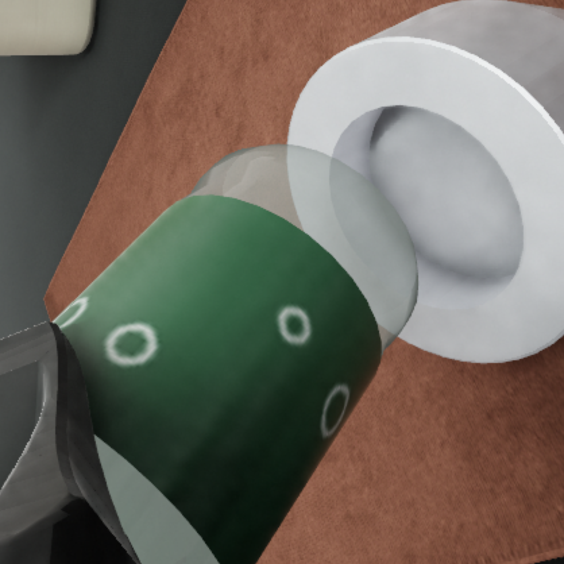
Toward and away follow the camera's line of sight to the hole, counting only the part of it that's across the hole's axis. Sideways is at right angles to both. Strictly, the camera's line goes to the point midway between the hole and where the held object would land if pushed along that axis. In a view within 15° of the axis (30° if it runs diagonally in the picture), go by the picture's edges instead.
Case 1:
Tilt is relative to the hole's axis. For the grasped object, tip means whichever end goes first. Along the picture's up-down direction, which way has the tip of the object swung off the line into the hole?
Upward
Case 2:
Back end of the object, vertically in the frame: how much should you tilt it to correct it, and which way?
13.8°, up
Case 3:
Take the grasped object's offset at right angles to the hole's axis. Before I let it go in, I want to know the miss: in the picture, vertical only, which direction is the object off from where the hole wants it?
Up
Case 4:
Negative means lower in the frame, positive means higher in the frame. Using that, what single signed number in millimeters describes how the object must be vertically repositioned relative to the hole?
-10.1 mm
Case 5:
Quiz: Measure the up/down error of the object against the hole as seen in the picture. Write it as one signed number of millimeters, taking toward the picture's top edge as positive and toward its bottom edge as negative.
+10.1 mm
